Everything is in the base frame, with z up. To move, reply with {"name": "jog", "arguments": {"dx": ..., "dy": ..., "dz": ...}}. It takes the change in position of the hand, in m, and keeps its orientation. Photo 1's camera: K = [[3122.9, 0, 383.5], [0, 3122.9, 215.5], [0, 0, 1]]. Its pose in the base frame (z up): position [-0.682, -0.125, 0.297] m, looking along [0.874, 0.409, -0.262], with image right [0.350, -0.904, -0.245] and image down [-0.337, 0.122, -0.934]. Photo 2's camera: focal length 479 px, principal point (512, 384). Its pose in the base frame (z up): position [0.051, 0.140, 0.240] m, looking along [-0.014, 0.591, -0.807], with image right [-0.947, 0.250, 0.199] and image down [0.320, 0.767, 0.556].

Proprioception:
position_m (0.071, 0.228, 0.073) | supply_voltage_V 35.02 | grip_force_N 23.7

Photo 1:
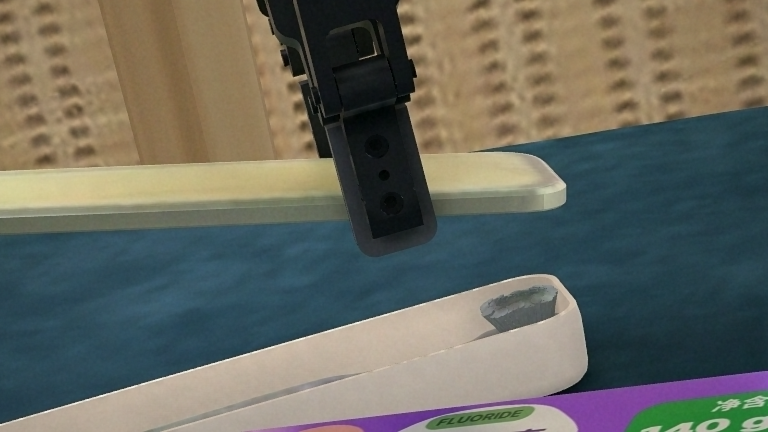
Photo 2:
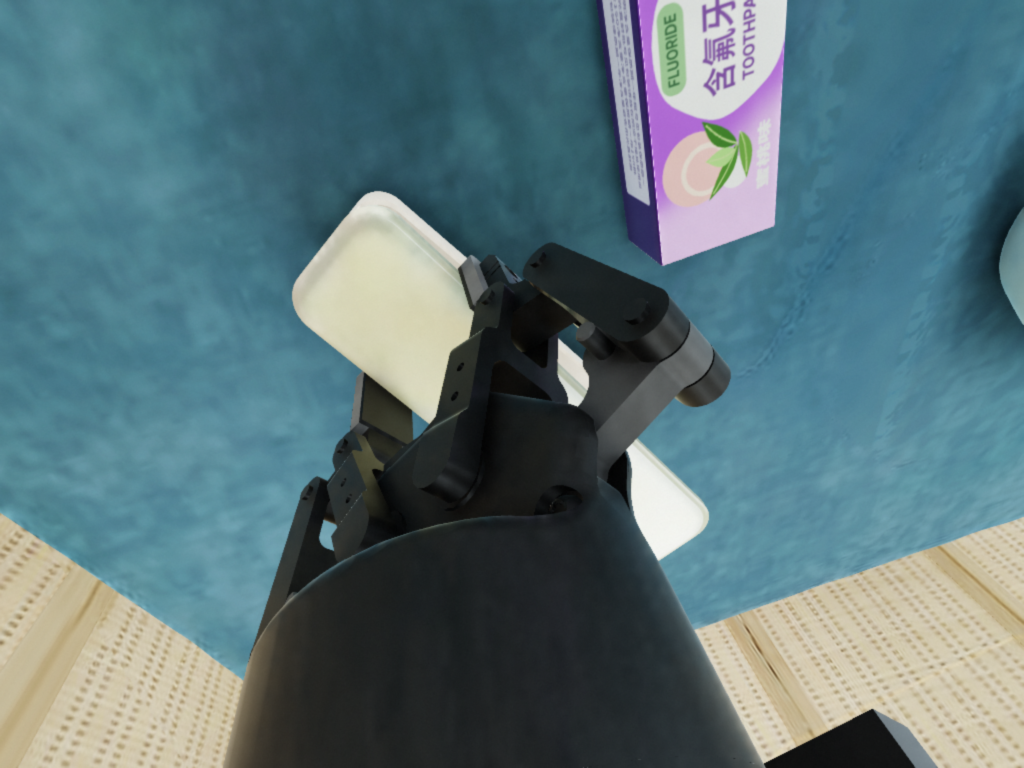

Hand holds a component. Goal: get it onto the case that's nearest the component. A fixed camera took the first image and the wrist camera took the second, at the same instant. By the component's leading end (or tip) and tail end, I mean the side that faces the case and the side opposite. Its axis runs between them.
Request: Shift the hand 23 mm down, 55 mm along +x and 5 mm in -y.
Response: {"name": "jog", "arguments": {"dx": 0.055, "dy": -0.005, "dz": -0.023}}
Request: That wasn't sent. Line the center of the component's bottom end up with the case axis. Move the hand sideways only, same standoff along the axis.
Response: {"name": "jog", "arguments": {"dx": 0.000, "dy": 0.004, "dz": 0.000}}
